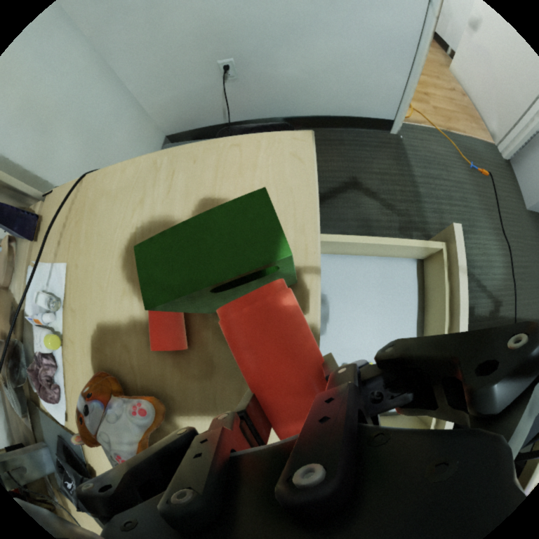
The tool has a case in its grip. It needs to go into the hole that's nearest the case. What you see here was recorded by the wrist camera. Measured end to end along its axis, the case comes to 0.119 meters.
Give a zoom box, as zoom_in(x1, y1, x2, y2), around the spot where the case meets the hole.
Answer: zoom_in(90, 200, 340, 450)
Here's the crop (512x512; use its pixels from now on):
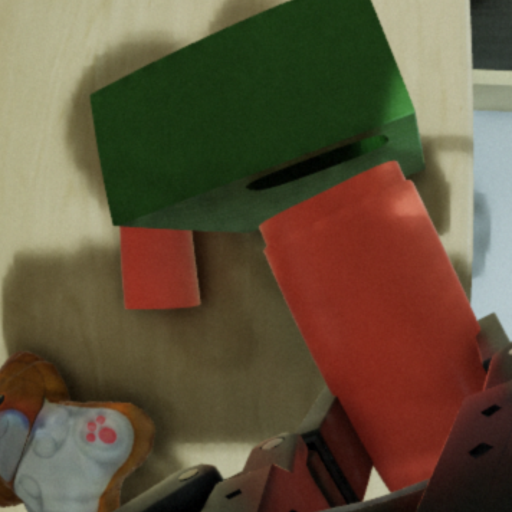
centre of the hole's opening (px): (317, 164)
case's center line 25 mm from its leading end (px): (368, 282)
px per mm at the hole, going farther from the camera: 0.7
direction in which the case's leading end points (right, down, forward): [-0.42, -0.87, 0.24]
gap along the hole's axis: 11.3 mm
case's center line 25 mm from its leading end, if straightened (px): (359, 286)
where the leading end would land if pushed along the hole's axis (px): (315, 156)
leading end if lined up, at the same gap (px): (329, 201)

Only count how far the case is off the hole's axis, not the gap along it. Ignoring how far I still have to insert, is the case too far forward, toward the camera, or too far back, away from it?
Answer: It's too far forward.

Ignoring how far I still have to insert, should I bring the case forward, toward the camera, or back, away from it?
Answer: I should bring it back.

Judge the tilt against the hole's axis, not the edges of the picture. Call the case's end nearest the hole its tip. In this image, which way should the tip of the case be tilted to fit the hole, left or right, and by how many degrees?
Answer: Right, 6 degrees

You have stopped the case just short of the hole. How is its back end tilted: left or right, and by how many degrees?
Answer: Right, 6°

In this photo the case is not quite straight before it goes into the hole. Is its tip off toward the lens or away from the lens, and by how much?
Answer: Away from the lens, 2°

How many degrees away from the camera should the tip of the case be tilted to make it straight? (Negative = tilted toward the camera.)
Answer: -2°
